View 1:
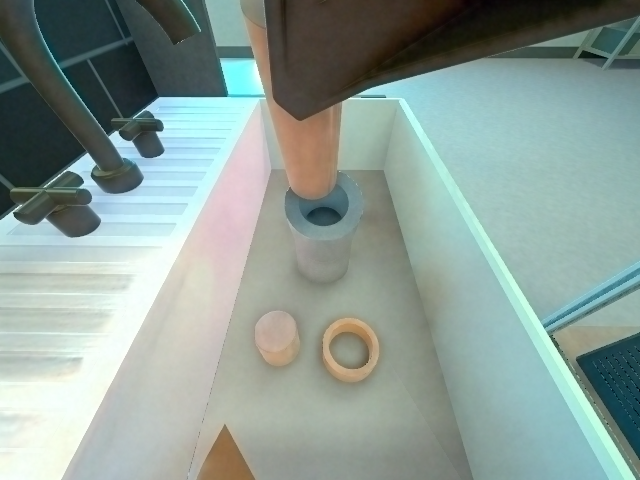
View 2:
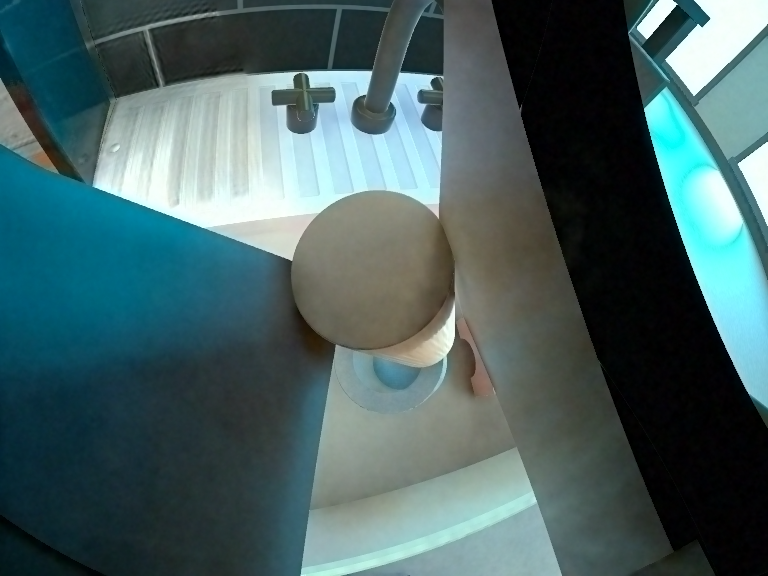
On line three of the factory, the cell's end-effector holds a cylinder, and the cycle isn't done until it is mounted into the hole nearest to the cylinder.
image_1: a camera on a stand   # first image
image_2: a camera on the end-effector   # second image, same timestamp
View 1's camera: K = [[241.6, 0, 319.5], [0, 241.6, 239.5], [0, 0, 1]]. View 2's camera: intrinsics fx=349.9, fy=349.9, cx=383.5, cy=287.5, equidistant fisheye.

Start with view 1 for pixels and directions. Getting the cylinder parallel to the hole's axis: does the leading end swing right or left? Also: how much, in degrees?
1° left

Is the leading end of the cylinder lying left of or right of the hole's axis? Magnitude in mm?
6 mm left

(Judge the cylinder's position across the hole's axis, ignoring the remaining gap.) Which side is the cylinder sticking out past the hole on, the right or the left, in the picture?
left

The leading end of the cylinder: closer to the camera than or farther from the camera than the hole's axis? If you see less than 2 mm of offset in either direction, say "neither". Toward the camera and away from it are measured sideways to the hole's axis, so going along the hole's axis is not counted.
farther

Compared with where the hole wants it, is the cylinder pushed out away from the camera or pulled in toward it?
Pushed out
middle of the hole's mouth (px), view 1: (323, 202)
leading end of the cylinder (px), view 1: (312, 178)
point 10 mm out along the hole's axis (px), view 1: (323, 194)
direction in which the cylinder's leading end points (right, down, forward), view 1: [0.02, 0.29, 0.96]
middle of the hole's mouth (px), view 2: (387, 357)
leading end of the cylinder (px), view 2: (419, 332)
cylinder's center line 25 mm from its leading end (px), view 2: (412, 323)
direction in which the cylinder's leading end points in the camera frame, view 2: [0.20, 0.25, 0.95]
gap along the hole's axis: 1 mm
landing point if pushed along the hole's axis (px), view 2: (419, 332)
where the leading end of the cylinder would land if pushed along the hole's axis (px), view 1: (312, 179)
